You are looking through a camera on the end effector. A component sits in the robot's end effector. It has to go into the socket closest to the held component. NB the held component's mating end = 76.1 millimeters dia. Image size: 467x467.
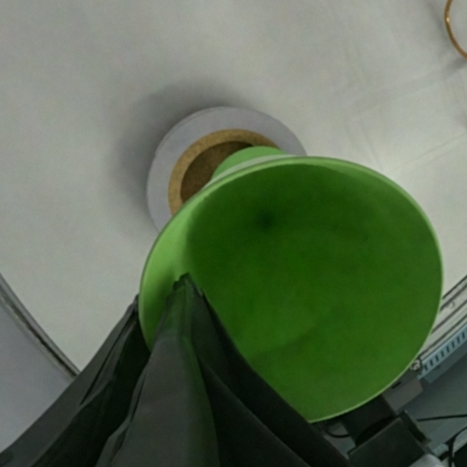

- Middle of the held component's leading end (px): (260, 199)
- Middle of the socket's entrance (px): (233, 194)
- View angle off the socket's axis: 18 degrees
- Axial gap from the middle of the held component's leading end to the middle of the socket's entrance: 19 mm
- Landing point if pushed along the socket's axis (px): (254, 193)
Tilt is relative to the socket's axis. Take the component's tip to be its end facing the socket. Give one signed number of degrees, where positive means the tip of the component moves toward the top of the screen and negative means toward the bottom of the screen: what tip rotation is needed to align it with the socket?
5
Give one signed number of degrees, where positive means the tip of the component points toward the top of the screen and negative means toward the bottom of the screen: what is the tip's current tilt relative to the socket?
-5
